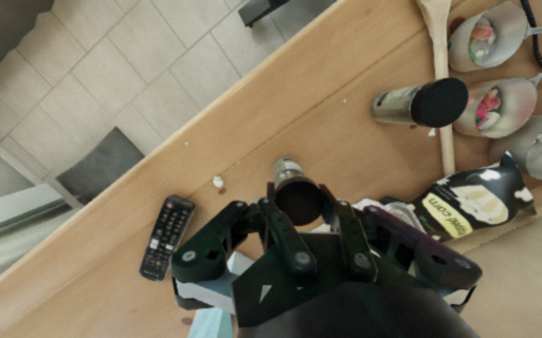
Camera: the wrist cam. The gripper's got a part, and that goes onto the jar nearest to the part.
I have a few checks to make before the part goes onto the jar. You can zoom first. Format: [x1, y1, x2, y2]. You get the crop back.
[240, 140, 350, 250]
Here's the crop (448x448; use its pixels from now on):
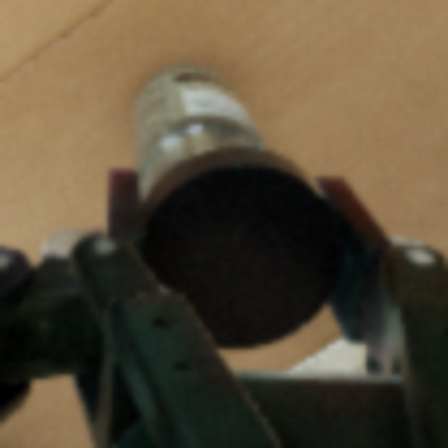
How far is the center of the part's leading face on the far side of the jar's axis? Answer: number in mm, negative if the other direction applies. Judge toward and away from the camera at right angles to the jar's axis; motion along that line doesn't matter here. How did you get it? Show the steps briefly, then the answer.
Leading end at [232, 238], jar at [213, 212]
Gap along the axis ≈ 26.8 mm
Pushed straight on, it lands at [216, 189]
Its miss has a component of 21.0 px towards the camera
Scale that way ≈ 3.56 px/mm
Offset = 21.0 / 3.56 = 5.9 mm
=> -5.9
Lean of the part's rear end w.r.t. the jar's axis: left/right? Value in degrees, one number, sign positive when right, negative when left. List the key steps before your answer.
Leading end at [232, 238]
10 mm back along its center line: [239, 261]
If it were straight, that would be at [239, 260]
The difference has a component of 0.2 px right
At about 4.87 px/mm, that's 0.2 / 4.87 = 0.0 mm
Its rear end leans asin(0.0 / 10) = 0° that way
=> 0
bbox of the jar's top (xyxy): [144, 147, 282, 273]
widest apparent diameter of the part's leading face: 198 px
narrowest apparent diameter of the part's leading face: 176 px
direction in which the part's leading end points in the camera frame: [-0.01, -0.31, 0.95]
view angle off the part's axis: 29 degrees
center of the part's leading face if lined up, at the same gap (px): [228, 264]
